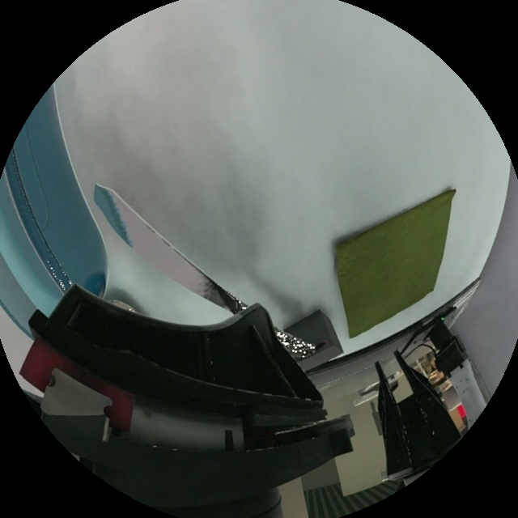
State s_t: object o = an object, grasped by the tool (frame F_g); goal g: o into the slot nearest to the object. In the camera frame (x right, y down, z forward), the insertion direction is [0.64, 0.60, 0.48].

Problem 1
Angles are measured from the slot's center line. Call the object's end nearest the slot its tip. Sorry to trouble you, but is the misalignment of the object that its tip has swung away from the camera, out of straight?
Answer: No

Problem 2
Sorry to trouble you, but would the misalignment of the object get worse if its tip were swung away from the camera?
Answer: No

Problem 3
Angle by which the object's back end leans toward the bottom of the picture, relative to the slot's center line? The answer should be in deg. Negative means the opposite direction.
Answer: 0

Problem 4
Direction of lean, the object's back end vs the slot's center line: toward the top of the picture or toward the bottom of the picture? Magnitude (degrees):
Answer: 0°

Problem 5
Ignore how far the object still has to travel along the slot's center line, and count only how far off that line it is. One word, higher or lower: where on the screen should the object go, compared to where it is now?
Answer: higher

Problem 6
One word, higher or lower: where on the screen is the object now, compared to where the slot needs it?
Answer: lower
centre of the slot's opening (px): (315, 348)
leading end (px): (311, 354)
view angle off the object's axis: 33°
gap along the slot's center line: 0.8 mm
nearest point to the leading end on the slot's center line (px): (314, 348)
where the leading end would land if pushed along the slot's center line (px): (311, 354)
